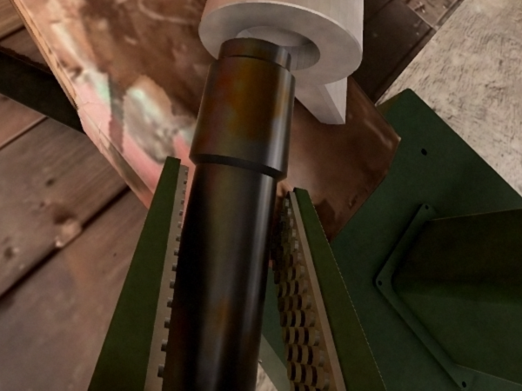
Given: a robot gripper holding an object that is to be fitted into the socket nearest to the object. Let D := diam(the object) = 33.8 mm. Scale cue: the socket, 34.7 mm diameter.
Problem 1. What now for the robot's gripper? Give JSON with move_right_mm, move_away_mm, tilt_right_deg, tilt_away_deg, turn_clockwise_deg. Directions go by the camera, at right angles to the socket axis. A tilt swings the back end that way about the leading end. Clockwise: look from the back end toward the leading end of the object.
{"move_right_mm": 8.1, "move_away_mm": 0.4, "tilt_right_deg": -2, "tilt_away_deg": -3, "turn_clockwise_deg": 0}
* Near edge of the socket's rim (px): (281, 27)
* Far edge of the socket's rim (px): (272, 68)
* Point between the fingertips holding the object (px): (228, 209)
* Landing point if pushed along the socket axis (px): (256, 45)
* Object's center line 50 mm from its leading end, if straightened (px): (228, 184)
